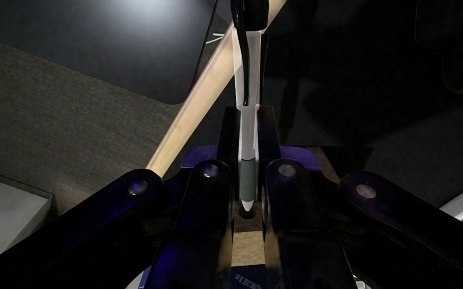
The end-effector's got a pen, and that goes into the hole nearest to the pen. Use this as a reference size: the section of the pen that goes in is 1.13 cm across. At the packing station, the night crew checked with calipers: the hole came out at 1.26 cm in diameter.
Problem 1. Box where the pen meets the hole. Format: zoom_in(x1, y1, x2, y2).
zoom_in(200, 160, 300, 260)
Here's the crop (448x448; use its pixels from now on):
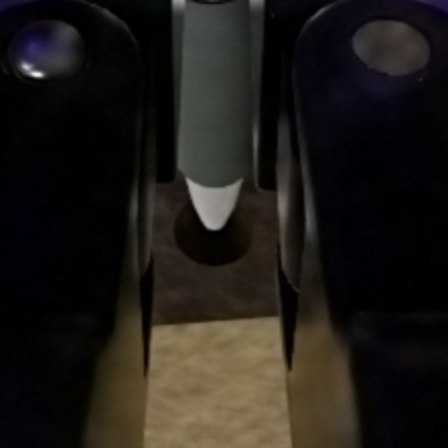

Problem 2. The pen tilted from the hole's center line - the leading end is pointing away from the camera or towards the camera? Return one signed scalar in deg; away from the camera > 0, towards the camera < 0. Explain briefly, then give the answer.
If it were straight, the pen would be seen about 34° from end-on
It's seen about 30° from end-on
Its back end leans 34 - 30 = 4° towards the camera, so its leading end points away from the camera
So: 4

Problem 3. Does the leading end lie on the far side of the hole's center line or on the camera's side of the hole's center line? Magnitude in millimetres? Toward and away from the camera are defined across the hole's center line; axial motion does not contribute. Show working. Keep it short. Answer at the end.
Leading end at (214, 219), hole at (213, 230)
Gap along the axis ≈ 2.4 mm
Pushed straight in, it lands at (214, 228)
Its miss has a component of 1.6 px away from the camera
Scale that way ≈ 5.52 px/mm
Offset = 1.6 / 5.52 = 0.3 mm
So: 0.3 mm to the far side

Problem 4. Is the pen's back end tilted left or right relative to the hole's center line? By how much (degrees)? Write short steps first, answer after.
Leading end at (214, 219)
30 mm back along its center line: (214, 102)
If it were straight, that would be at (215, 89)
The difference has a component of 0.5 px left
At about 7.45 px/mm, that's 0.5 / 7.45 = 0.1 mm
Its back end leans asin(0.1 / 30) = 0° that way
So: 0°

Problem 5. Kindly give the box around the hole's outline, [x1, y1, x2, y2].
[173, 196, 254, 266]

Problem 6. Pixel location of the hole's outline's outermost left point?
(173, 228)

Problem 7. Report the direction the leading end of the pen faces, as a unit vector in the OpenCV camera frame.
[0.05, 0.73, 0.68]
